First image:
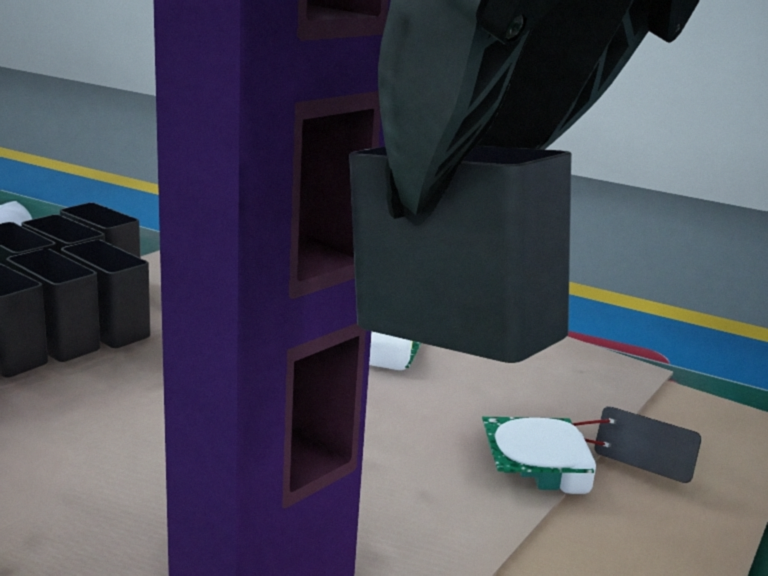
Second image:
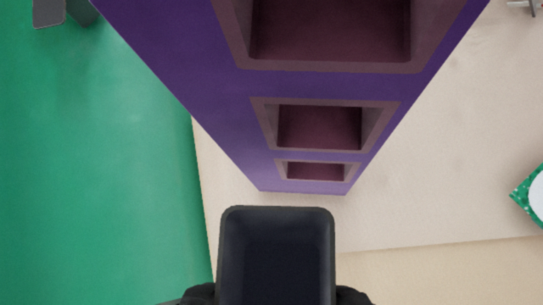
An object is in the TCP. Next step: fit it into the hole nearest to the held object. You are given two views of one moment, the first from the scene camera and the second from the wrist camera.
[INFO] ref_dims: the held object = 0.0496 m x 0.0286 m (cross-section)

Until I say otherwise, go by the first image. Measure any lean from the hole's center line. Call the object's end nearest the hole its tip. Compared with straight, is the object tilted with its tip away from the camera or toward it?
It's tilted with its tip away from the camera.
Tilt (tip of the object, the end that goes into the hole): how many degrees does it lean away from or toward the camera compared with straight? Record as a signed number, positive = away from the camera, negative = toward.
2°
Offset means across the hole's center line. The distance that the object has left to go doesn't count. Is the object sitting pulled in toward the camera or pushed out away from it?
Pulled in toward the camera, 9.3 mm.
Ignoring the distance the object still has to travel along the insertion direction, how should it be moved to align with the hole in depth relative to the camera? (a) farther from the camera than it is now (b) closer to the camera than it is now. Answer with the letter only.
a
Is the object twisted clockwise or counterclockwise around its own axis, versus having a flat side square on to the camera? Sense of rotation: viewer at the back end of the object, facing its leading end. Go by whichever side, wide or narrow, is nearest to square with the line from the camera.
counterclockwise
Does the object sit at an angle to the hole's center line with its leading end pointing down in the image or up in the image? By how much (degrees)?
9° down
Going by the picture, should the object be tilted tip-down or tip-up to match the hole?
tip-up
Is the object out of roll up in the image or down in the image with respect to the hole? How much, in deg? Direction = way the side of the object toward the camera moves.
1° up
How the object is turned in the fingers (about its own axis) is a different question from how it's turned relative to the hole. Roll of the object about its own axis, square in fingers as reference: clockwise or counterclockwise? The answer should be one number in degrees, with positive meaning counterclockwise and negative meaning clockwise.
+1
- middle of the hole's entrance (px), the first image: [335, 195]
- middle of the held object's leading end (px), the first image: [381, 233]
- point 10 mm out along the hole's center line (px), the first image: [358, 203]
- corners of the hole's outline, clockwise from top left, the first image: [302, 119], [374, 108], [364, 260], [296, 282]
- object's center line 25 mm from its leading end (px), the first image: [451, 243]
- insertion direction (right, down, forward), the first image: [-0.73, -0.31, 0.60]
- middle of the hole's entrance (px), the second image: [320, 131]
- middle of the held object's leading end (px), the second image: [280, 225]
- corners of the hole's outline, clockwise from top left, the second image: [263, 103], [384, 107], [360, 150], [277, 147]
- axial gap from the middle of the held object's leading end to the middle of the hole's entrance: 29.8 mm
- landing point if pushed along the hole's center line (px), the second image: [285, 131]
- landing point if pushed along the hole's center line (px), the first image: [310, 206]
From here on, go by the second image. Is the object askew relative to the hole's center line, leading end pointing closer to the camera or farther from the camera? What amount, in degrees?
9° farther
